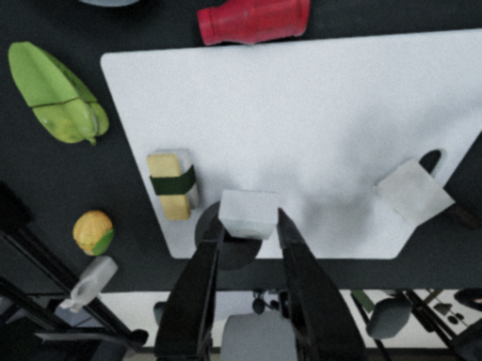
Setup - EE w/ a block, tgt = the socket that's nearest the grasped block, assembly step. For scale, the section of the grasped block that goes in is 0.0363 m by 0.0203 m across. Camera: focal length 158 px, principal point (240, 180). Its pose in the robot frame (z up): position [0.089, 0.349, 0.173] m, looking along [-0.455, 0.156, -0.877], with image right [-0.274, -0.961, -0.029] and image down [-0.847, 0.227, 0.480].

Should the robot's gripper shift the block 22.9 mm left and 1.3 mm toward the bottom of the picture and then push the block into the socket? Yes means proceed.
No. Twist the block 5.7 degrees counterclockwise, as seen from its tail end. Then make that move, and guide it straight in.
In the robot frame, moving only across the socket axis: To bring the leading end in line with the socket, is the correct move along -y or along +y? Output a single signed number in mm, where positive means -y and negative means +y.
-22.5
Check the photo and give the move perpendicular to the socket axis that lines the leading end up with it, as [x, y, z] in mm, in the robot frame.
[4.4, 22.5, 1.0]
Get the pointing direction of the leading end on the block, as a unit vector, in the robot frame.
[-0.82, 0.18, -0.54]
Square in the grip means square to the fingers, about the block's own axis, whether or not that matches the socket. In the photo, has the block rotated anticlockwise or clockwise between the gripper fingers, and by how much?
It has rotated 5.7° clockwise between the fingers.
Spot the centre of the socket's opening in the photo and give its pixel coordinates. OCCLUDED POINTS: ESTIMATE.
(228, 231)
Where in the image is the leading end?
(250, 228)
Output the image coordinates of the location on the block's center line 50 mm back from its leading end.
(249, 213)
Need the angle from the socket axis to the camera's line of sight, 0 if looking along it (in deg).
13.6 degrees
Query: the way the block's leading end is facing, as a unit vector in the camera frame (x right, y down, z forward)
[0.07, 0.48, 0.88]
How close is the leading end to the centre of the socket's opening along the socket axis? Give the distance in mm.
Can't tell exactly from nearly end-on: probably 2 to 20 mm. A side view would settle it.
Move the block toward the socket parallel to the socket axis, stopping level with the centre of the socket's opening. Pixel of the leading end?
(250, 229)
